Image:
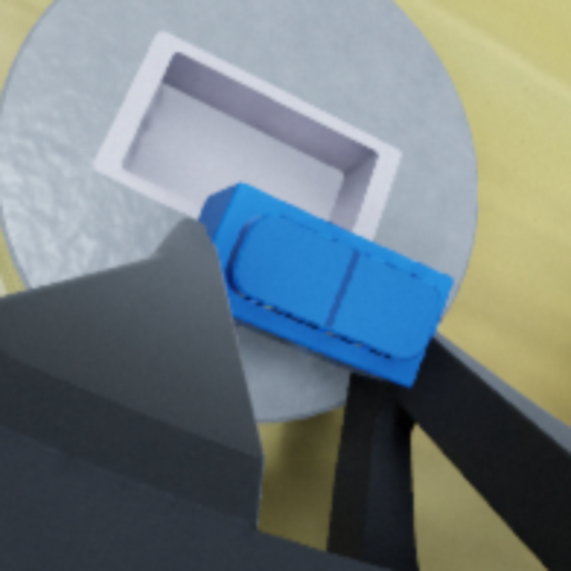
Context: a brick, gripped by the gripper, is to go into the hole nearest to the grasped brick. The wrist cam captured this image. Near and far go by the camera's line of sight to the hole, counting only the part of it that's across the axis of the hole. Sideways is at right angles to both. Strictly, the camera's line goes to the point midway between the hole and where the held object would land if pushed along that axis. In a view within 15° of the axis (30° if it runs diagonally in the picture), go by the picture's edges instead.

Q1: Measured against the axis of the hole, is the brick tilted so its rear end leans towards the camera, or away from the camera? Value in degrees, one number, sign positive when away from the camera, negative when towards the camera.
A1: -6

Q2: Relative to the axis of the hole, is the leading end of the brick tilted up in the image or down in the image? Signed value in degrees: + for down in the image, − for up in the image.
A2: -4

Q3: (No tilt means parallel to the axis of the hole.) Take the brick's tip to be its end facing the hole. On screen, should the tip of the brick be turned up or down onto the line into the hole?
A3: down

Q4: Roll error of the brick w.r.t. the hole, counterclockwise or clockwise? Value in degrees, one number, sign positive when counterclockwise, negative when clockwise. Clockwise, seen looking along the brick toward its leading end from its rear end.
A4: 1

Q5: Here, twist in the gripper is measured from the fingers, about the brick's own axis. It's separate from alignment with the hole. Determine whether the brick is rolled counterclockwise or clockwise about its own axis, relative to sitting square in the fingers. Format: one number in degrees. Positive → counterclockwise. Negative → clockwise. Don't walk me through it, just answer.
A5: 0
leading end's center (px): (285, 287)
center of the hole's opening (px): (256, 160)
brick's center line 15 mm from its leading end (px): (318, 288)
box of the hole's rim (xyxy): [119, 49, 380, 270]
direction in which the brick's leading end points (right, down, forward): [-0.25, 0.22, 0.94]
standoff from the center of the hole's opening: 4 mm
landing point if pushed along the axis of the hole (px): (276, 289)
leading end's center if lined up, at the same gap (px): (264, 153)
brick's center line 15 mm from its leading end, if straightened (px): (324, 274)
